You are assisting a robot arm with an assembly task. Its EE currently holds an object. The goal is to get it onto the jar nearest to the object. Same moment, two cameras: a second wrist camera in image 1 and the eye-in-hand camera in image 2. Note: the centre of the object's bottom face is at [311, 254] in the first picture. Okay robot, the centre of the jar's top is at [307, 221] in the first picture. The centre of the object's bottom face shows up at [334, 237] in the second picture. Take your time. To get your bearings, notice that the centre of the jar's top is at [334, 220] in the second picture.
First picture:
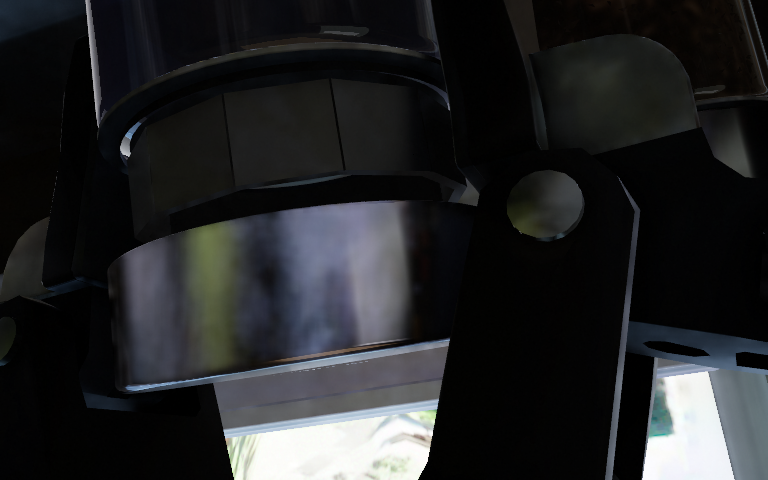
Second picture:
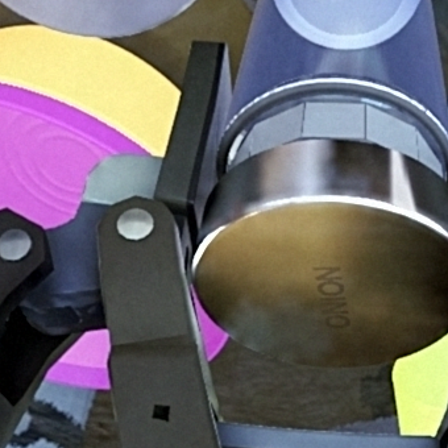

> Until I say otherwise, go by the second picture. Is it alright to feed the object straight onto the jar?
Yes. It's lined up and straight, so push it straight on.
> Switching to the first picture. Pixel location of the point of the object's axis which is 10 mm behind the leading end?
[322, 341]
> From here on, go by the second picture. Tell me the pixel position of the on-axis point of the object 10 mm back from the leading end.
[333, 284]
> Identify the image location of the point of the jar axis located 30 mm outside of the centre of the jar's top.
[329, 369]
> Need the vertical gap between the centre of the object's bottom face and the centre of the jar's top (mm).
3.9
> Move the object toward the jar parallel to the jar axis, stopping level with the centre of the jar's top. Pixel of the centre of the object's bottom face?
[335, 220]
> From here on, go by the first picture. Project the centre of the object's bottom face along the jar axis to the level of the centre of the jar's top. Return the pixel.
[306, 222]
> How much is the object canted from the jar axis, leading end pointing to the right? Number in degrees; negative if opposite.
1
